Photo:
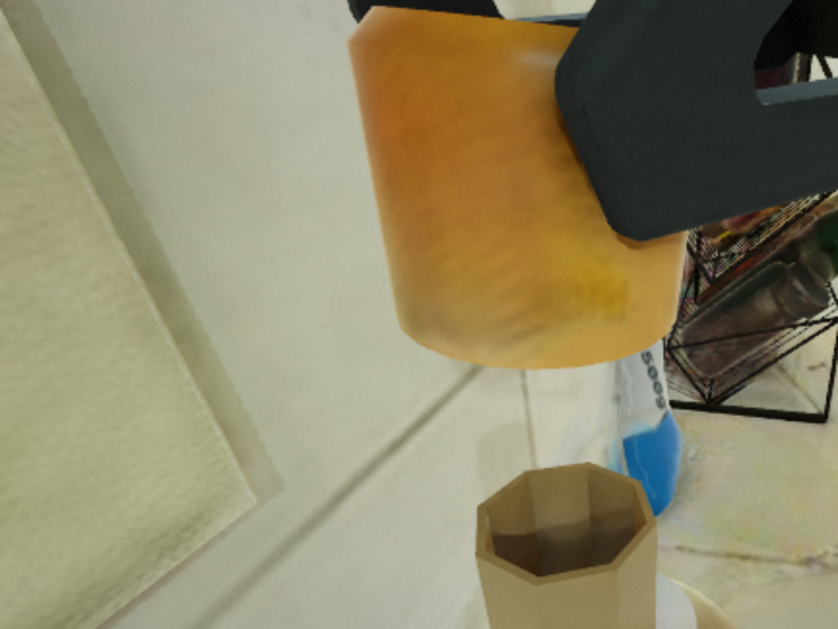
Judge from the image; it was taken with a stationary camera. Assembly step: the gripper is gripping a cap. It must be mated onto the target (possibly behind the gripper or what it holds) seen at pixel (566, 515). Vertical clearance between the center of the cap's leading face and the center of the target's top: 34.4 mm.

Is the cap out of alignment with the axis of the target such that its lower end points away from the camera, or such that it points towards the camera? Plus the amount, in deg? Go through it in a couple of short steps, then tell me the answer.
If it were straight, the cap would be seen about 71° from end-on
It's seen about 67° from end-on
Its tail end leans 71 - 67 = 4° towards the camera, so its lower end points away from the camera
Final answer: 4° away
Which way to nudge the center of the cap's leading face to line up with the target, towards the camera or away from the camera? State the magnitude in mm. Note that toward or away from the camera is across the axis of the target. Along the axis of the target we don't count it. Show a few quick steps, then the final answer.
Lower end at (544, 302), target at (566, 515)
Gap along the axis ≈ 34.4 mm
Pushed straight on, it lands at (563, 515)
Its miss has a component of 0.0 px towards the camera
Scale that way ≈ 4.21 px/mm
Offset = 0.0 / 4.21 = 0.0 mm
Final answer: 0.0 mm
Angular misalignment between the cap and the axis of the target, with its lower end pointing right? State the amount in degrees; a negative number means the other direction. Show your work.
Lower end at (544, 302)
20 mm back along its center line: (536, 124)
If it were straight, that would be at (527, 122)
The difference has a component of 8.9 px right
At about 9.74 px/mm, that's 8.9 / 9.74 = 0.9 mm
Its tail end leans asin(0.9 / 20) = 3° that way, so its lower end points left
Final answer: -3
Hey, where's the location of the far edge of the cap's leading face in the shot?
(540, 258)
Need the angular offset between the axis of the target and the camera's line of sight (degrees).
50
